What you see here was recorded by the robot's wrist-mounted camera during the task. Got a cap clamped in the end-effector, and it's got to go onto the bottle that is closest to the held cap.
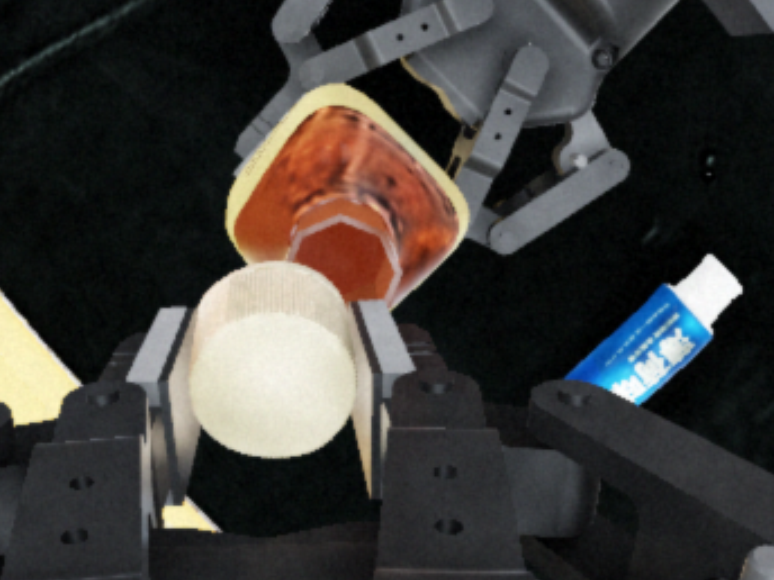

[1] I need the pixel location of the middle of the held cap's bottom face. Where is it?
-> (272, 329)

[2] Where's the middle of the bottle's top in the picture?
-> (341, 273)

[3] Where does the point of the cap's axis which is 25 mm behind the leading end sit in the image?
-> (271, 389)

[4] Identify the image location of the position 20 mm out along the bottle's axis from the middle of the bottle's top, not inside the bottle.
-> (340, 303)

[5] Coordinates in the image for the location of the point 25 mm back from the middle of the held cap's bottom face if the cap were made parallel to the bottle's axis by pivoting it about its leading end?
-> (258, 378)

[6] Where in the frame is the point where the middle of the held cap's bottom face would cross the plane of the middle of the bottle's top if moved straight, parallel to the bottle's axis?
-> (273, 323)

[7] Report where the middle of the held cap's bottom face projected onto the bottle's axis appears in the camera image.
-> (341, 278)

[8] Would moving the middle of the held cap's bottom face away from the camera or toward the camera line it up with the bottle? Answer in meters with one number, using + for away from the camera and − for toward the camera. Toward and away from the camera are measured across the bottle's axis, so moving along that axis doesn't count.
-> -0.0130

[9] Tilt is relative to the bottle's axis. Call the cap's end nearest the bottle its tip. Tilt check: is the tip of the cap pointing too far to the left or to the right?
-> left

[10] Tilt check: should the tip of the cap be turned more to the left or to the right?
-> right

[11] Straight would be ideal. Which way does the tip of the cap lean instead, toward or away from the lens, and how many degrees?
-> Toward the lens, 4°

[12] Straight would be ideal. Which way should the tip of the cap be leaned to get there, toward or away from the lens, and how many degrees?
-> Away from the lens, 4°
